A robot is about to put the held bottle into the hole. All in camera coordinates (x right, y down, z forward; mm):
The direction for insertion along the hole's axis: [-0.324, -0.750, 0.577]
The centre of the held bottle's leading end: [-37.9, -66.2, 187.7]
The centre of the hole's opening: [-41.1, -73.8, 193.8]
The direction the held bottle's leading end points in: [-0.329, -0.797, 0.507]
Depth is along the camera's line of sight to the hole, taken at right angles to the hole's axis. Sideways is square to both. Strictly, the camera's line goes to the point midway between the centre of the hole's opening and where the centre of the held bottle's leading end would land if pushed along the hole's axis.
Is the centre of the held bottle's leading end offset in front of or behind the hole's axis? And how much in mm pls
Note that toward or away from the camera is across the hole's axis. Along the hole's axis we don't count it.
in front, 0.2 mm
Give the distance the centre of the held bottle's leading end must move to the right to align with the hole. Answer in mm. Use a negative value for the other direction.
+0.1
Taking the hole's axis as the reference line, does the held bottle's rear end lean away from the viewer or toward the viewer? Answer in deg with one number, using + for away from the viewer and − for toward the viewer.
+5
